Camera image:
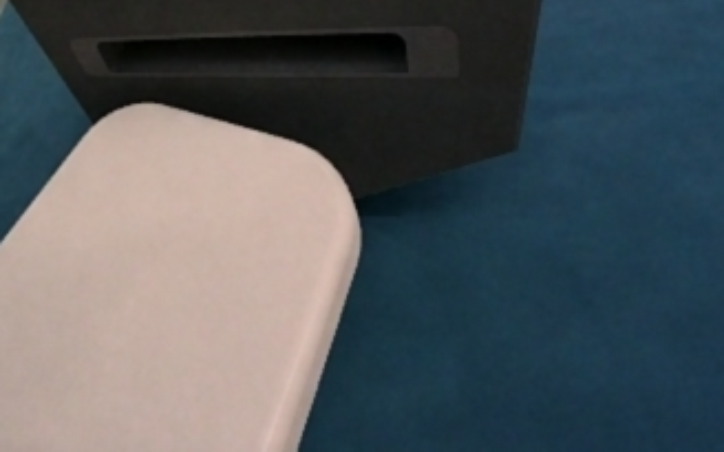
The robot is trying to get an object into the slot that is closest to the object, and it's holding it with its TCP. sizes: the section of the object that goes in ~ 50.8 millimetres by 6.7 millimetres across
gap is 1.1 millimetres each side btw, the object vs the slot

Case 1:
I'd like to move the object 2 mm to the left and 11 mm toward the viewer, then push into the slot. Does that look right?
Not yet. Tilt the object's back end 15° to the right and 5° toward the viewer, pivoting on its leading end. Twist it 2° clockwise, as seen from its back end. Then make that move, and push it straight in.

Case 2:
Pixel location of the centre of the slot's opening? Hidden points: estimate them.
(230, 55)

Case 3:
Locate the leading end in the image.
(225, 127)

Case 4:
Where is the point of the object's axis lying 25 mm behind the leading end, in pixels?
(150, 255)

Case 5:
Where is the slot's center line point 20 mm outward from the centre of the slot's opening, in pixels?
(204, 156)

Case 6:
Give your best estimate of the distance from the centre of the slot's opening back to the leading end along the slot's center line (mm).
7

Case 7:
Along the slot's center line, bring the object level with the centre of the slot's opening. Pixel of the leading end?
(232, 96)

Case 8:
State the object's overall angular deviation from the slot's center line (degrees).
15
